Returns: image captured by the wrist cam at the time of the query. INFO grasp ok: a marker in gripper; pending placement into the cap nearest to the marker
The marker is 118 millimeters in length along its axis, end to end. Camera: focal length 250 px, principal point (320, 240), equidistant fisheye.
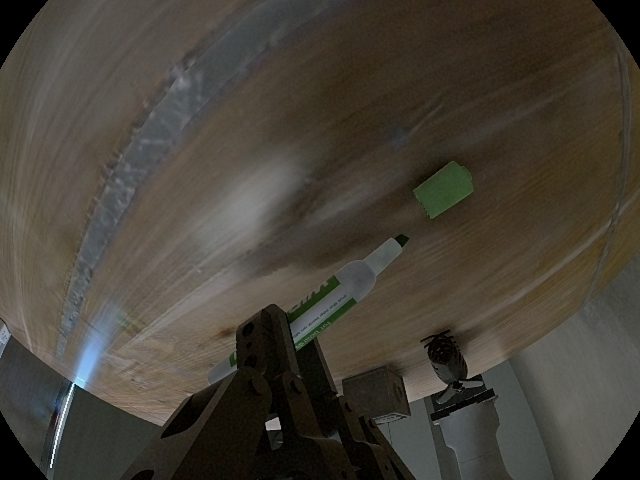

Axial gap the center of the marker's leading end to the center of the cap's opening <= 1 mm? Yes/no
no
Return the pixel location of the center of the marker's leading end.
(408, 235)
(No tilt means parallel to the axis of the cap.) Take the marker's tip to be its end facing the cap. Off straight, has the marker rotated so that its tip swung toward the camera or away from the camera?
Away from the camera
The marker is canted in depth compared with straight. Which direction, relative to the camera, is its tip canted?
Away from the camera
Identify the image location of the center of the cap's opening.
(422, 205)
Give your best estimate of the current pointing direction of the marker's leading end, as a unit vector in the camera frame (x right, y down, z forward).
[0.77, -0.64, 0.00]
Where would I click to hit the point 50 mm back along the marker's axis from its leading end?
(322, 309)
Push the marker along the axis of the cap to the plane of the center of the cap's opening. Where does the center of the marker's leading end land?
(432, 219)
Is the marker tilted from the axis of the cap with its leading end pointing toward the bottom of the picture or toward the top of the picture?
up
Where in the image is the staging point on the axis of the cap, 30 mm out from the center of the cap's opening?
(370, 240)
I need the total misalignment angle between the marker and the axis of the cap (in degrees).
22°
